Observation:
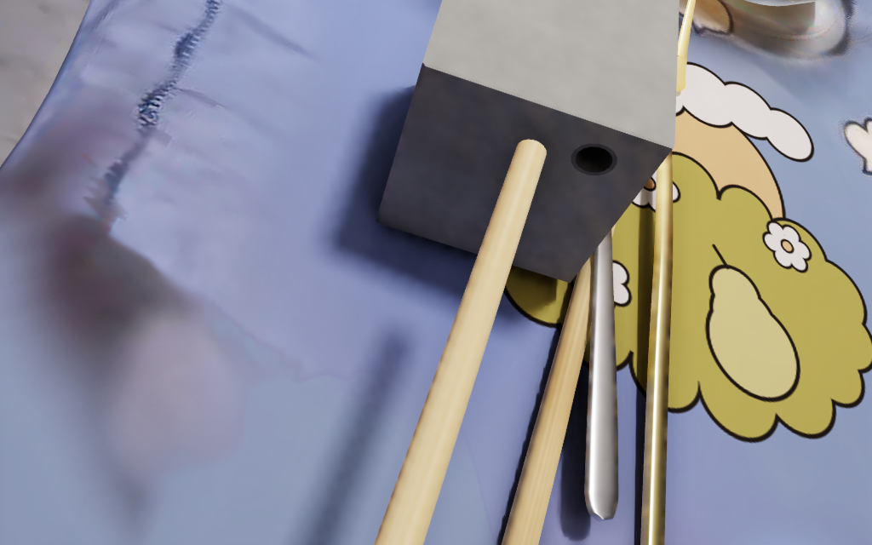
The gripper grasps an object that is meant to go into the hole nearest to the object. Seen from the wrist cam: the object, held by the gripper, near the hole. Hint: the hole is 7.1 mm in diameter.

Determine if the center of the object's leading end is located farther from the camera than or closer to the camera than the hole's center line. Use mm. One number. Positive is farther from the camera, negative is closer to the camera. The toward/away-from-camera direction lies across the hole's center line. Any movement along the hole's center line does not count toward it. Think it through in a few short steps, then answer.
Leading end at [532, 147], hole at [593, 159]
Gap along the axis ≈ 11.0 mm
Pushed straight in, it lands at [540, 104]
Its miss has a component of 48.5 px closer to the camera
Scale that way ≈ 3.83 px/mm
Offset = 48.5 / 3.83 = 12.7 mm
Answer: -12.7
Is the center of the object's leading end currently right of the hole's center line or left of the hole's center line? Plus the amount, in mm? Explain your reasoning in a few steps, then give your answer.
Leading end at [532, 147], hole at [593, 159]
Gap along the axis ≈ 11.0 mm
Pushed straight in, it lands at [540, 104]
Its miss has a component of 60.9 px left
Scale that way ≈ 5.3 px/mm
Offset = 60.9 / 5.3 = 11.5 mm
Answer: Left, 11.5 mm
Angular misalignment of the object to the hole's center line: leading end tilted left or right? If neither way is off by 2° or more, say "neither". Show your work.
Leading end at [532, 147]
50 mm back along its center line: [449, 395]
If it were straight, that would be at [487, 403]
The difference has a component of 39.1 px left
At about 7.1 px/mm, that's 39.1 / 7.1 = 5.5 mm
Its tail end leans asin(5.5 / 50) = 6° that way, so its leading end points right
Answer: Right
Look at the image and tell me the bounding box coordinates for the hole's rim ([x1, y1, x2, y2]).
[575, 146, 612, 172]
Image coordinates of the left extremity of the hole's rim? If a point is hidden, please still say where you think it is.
[575, 157]
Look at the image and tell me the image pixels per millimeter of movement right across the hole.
5.2
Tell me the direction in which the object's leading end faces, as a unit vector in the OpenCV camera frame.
[0.31, -0.79, 0.53]
